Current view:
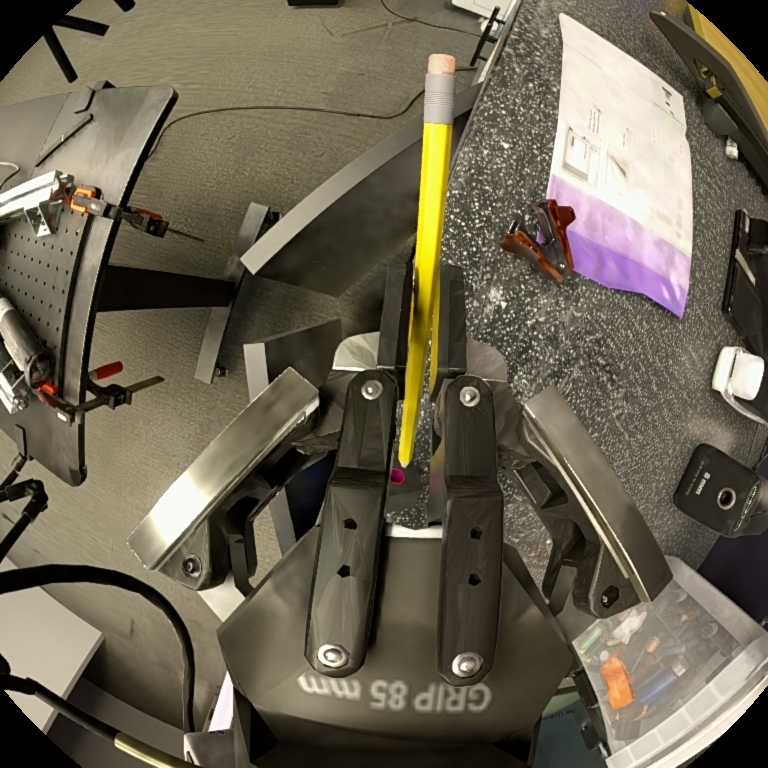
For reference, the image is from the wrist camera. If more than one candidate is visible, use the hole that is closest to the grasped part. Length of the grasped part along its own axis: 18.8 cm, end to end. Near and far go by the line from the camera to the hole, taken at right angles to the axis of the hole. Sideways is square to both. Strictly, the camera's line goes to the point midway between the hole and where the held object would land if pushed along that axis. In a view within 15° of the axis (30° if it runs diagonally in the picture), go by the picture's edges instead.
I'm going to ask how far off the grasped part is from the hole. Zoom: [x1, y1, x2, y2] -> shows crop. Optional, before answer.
[360, 430, 460, 530]
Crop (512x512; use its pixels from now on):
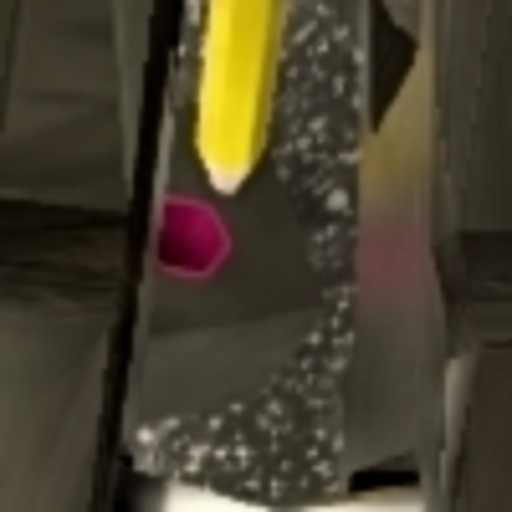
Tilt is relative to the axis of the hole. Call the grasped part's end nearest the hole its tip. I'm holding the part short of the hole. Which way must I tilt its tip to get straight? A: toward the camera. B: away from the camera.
A
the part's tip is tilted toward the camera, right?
no
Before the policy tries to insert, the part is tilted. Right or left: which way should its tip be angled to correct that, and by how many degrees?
Left, 11 degrees
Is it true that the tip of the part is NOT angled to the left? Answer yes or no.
yes
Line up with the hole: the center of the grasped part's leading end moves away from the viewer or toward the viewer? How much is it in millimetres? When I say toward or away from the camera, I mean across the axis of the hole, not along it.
Toward, 3.2 mm
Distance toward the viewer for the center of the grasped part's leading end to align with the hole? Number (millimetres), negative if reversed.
3.2
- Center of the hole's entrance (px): (184, 236)
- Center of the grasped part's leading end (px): (223, 199)
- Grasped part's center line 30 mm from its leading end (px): (242, 53)
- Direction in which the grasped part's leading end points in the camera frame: [-0.02, 0.68, 0.73]
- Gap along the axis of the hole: 5.9 mm
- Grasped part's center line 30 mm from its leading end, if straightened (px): (309, 52)
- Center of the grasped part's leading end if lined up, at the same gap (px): (199, 211)
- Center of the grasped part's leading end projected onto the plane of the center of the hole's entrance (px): (209, 224)
